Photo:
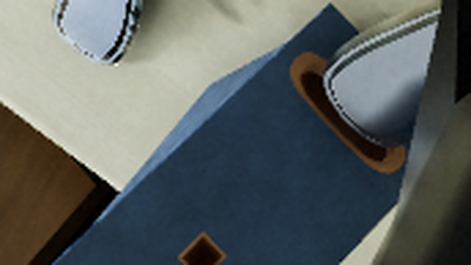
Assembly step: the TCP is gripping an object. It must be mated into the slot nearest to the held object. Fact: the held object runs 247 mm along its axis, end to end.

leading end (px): (348, 114)
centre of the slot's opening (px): (347, 112)
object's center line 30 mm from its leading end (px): (418, 66)

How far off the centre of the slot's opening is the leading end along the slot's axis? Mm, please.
Unclear when looking along the axis: about 0 to 18 mm. A side view would settle it.
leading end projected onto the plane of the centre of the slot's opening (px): (347, 115)

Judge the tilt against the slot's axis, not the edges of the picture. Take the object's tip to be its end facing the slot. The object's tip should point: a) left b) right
b

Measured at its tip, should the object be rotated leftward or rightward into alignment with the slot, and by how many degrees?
Rightward, 18.5°

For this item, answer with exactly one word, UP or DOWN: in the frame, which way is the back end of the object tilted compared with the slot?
UP

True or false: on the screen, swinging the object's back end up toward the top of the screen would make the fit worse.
True
